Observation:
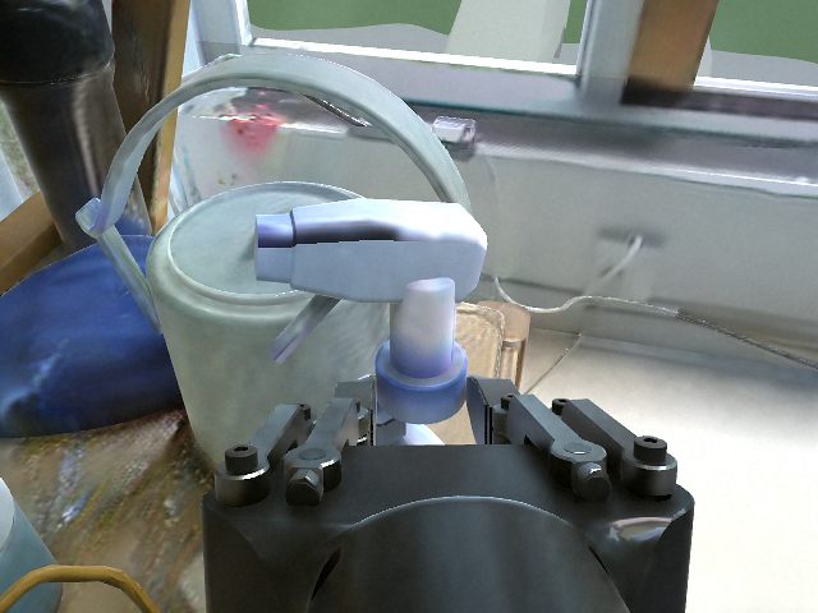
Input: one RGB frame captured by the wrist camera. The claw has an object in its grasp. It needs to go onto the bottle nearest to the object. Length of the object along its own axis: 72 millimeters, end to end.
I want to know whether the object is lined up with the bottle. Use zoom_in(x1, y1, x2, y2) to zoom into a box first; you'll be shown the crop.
zoom_in(180, 130, 560, 510)
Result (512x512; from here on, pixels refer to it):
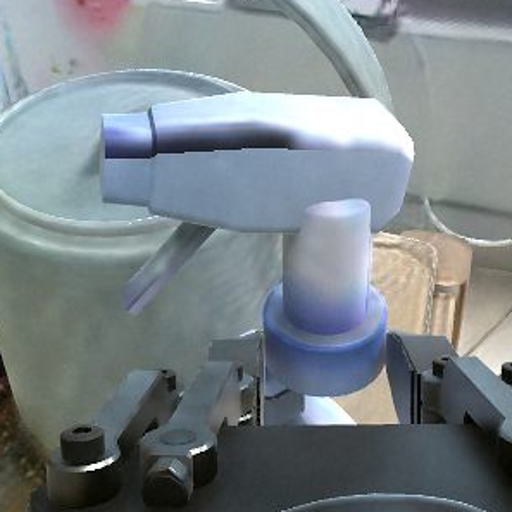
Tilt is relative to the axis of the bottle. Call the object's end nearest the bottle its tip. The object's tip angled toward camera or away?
toward
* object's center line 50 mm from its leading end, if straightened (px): (329, 204)
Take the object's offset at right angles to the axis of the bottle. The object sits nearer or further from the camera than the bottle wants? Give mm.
Nearer, 5.4 mm.
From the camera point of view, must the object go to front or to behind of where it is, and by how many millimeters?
To behind, 5.4 mm
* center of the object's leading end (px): (324, 353)
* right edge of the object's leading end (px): (385, 353)
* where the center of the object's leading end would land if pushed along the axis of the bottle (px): (323, 378)
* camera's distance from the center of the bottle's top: 24.2 cm
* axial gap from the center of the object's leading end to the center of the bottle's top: 10.0 mm
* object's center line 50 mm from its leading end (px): (328, 193)
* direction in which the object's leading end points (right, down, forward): [-0.01, 0.82, 0.57]
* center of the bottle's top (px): (262, 363)
